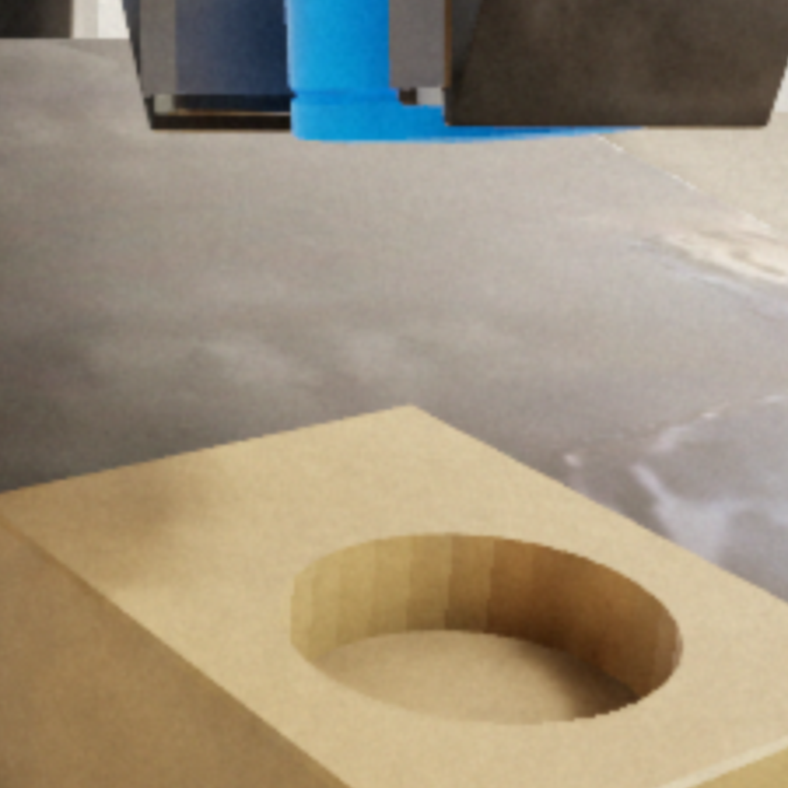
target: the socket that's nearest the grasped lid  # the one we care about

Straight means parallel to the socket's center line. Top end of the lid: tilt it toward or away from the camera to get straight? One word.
toward
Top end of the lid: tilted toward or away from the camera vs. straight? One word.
away
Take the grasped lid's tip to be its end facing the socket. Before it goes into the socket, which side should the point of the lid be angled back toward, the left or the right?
It should be angled back toward the left.
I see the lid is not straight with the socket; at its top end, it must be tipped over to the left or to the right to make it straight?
It must be tipped to the right.
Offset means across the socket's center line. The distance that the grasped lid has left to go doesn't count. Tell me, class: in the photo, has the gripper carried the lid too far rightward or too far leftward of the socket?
It has carried it too far leftward.
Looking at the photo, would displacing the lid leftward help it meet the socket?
No
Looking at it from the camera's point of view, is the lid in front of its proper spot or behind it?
behind
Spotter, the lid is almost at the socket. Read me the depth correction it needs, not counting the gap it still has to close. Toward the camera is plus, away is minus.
+2.9 mm
